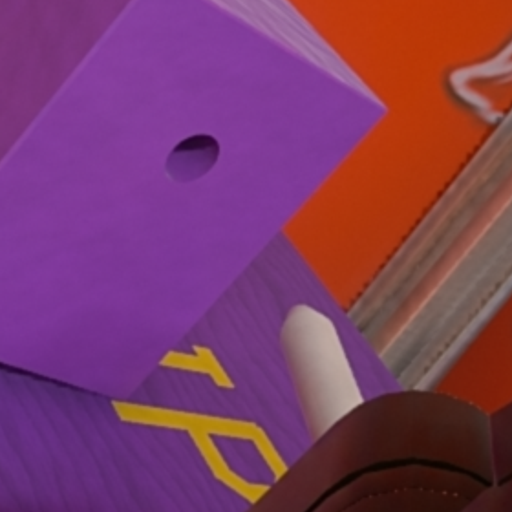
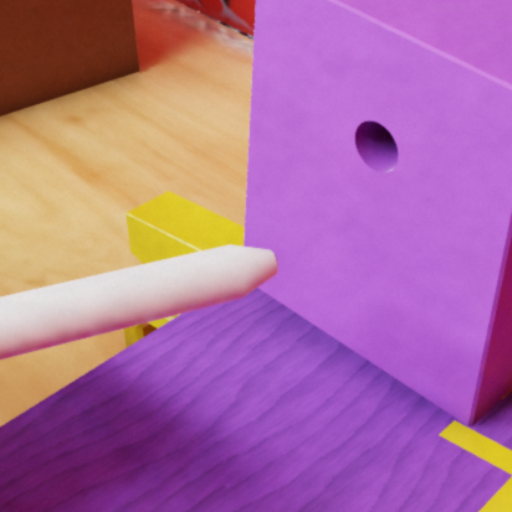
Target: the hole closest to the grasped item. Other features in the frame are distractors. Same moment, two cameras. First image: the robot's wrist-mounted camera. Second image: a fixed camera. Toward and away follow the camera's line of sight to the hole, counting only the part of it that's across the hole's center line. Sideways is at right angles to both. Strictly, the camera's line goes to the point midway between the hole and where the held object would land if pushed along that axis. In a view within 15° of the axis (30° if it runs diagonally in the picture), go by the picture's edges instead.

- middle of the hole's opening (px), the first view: [192, 158]
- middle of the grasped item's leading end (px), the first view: [299, 314]
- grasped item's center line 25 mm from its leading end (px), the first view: [334, 413]
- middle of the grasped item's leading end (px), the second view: [274, 262]
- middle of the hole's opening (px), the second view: [376, 147]
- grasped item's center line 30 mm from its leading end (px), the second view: [62, 313]
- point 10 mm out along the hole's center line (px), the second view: [336, 170]
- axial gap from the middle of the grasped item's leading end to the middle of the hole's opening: 31 mm
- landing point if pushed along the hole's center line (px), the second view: [404, 179]
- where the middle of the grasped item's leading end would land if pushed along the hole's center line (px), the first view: [205, 187]
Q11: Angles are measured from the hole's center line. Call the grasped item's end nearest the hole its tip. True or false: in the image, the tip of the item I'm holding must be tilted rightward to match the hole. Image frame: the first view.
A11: False
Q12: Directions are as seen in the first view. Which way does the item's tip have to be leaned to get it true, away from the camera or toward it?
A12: Toward
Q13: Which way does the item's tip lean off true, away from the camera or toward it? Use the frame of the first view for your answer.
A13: Away
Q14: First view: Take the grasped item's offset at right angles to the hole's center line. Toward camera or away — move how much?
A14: 7 mm toward the camera.
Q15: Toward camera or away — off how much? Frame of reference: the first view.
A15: 7 mm away from the camera.
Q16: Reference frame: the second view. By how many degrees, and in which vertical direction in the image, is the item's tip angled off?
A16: 18° down
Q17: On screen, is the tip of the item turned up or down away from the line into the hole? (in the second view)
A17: down
